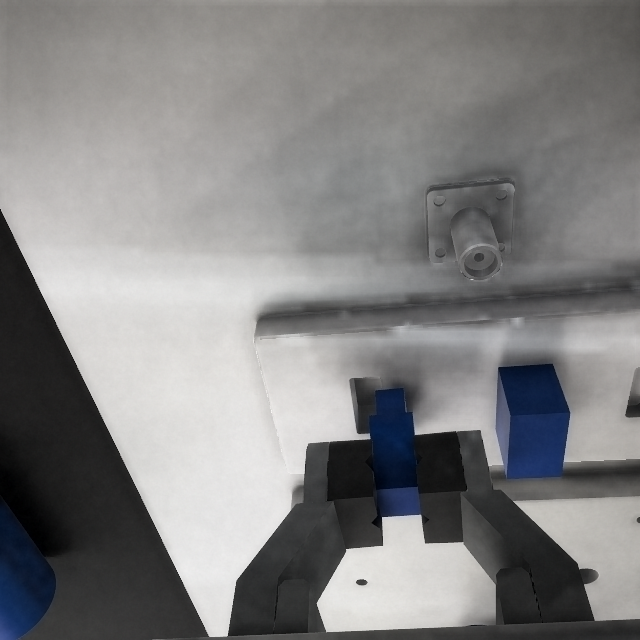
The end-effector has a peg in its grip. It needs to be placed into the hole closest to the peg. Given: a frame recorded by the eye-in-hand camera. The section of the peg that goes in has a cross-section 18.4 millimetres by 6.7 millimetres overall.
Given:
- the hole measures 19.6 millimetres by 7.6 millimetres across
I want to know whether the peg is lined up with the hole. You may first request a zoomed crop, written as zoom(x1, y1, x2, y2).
zoom(240, 340, 460, 560)
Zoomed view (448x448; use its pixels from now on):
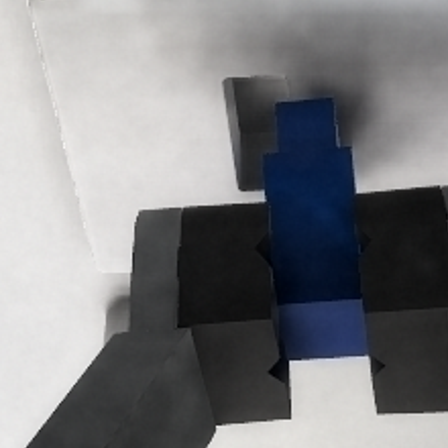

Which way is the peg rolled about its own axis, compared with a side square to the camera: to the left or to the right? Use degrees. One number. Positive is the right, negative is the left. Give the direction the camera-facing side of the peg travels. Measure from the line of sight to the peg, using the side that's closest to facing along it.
-3

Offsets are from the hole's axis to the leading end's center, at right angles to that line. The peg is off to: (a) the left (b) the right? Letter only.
b

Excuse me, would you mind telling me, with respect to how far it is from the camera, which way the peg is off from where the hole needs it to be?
Too far from the camera

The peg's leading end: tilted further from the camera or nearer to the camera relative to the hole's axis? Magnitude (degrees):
0°

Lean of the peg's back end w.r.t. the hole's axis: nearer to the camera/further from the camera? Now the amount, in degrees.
0°

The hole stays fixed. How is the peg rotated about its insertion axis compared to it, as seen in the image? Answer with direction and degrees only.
counterclockwise 2 degrees

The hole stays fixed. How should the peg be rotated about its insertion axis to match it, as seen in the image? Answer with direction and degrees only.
clockwise 2 degrees
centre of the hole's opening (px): [261, 135]
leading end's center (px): [312, 154]
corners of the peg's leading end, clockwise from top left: [275, 102], [333, 97], [347, 203], [293, 208]
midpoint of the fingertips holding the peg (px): [316, 223]
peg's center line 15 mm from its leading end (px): [318, 253]
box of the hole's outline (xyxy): [221, 74, 298, 192]
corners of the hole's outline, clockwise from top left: [221, 79], [286, 74], [298, 188], [239, 192]
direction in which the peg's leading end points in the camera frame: [0.04, -0.61, 0.79]
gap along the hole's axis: 2.7 mm
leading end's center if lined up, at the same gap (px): [261, 151]
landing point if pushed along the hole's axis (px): [311, 138]
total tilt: 1°
